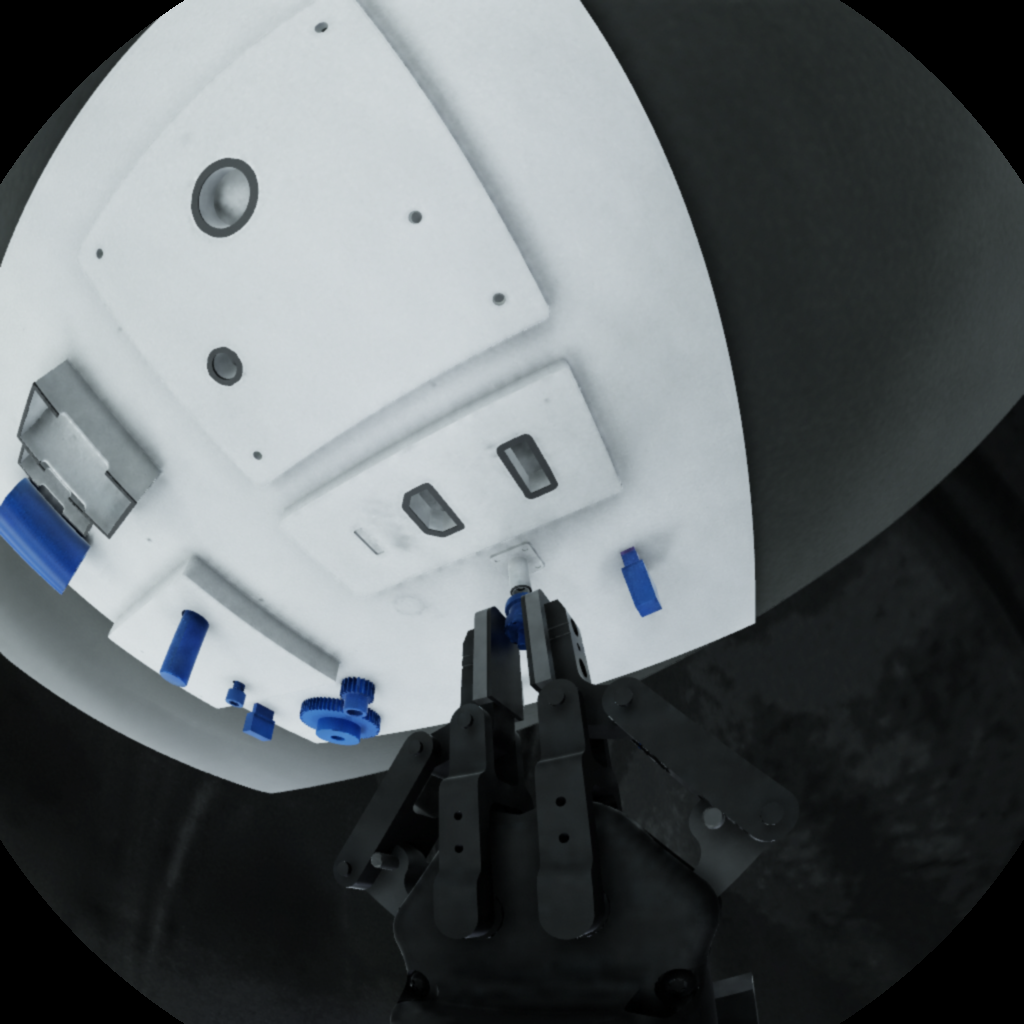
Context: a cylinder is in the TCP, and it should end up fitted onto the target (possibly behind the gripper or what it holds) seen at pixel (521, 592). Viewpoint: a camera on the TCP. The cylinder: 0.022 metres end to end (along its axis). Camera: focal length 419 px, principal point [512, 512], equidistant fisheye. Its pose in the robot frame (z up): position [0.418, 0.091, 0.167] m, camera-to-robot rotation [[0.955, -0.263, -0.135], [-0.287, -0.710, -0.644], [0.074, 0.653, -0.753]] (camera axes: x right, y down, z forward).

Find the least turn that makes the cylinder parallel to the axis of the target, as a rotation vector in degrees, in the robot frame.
[14, 2, 0]
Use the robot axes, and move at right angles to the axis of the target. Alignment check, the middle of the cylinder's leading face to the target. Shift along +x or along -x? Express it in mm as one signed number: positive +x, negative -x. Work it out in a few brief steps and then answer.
Move right ≈ -0.4 mm, along [0.98, -0.20, 0.00]
Move to the far side ≈ -3.0 mm, along [-0.20, -0.98, 0.00]
x: -0.4 × 0.98 + -3.0 × -0.2 = 0.2 mm
So: 0.2
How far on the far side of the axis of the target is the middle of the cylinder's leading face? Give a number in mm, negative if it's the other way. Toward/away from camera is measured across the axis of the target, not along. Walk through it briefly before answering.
Leading end at [523, 605], target at [521, 592]
Gap along the axis ≈ 4.2 mm
Pushed straight on, it lands at [522, 597]
Its miss has a component of 4.7 px to the far side
Scale that way ≈ 1.56 px/mm
Offset = 4.7 / 1.56 = 3.0 mm
So: 3.0
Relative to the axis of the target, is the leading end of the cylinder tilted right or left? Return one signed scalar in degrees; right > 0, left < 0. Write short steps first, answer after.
Leading end at [523, 605]
20 mm back along its center line: [523, 642]
If it were straight, that would be at [528, 650]
The difference has a component of 4.9 px left
At about 2.85 px/mm, that's 4.9 / 2.85 = 1.7 mm
Its rear end leans asin(1.7 / 20) = 5° that way, so its leading end points right
So: 5
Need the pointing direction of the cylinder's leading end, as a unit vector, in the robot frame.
[0.04, -0.24, -0.97]
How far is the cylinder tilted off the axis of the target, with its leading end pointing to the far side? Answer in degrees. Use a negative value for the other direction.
13
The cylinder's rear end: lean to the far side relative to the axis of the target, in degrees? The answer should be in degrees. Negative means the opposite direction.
-13
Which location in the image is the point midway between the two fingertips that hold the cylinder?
[520, 629]
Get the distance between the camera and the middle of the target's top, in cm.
16.2 cm
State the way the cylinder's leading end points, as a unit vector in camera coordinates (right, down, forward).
[0.03, -0.47, 0.88]
